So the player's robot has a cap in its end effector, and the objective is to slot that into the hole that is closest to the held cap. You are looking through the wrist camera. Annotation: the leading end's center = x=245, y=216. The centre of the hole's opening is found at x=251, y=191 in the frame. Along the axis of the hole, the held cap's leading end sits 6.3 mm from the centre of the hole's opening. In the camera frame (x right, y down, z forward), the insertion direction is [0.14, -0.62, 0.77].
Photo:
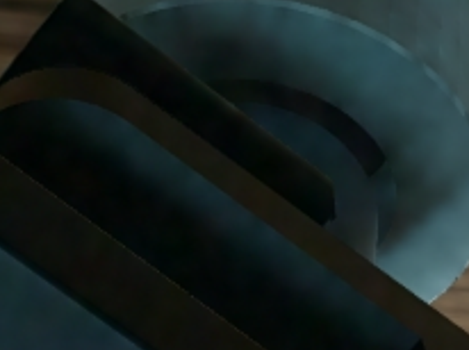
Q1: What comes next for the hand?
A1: Tilt the cap's tail end 11 degrees away from the viewer, pivoting on its leading end. Shift the cap 1.8 mm away from the viewer. Then slide it straight in.
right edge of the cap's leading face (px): x=375, y=242
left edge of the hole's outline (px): x=109, y=163
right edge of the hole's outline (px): x=393, y=219
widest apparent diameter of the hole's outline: 289 px
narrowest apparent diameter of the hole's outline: 206 px
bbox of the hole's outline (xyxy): [110, 78, 396, 289]
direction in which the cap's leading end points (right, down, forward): [0.13, -0.46, 0.88]
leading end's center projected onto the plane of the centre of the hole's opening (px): x=252, y=181
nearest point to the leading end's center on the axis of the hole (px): x=244, y=226
